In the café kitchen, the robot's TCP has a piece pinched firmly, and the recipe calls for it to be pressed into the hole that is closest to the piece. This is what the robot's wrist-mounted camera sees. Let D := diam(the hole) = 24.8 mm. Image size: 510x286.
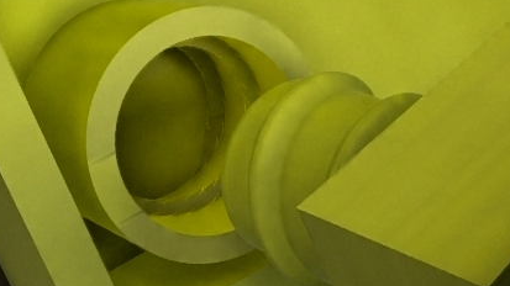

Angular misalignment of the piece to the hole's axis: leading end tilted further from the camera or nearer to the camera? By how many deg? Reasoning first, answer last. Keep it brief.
If it were straight, the piece would be seen about 29° from end-on
It's seen about 43° from end-on
Its back end leans 43 - 29 = 14° further from the camera, so its leading end points nearer to the camera
Answer: 14° nearer
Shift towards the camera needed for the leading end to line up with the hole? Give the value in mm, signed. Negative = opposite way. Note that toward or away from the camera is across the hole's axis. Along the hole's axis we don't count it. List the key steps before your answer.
Leading end at (291, 165), hole at (210, 136)
Gap along the axis ≈ 16.5 mm
Pushed straight in, it lands at (229, 145)
Its miss has a component of 20.2 px further from the camera
Scale that way ≈ 7.32 px/mm
Offset = 20.2 / 7.32 = 2.8 mm
Answer: 2.8
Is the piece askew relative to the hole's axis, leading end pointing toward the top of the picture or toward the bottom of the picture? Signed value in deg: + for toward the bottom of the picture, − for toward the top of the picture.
-3
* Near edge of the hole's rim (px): (119, 108)
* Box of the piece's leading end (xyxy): [217, 76, 359, 250]
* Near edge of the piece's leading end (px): (223, 145)
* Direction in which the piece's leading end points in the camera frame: [-0.66, -0.26, 0.71]
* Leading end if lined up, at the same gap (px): (272, 155)
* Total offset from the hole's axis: 2.8 mm
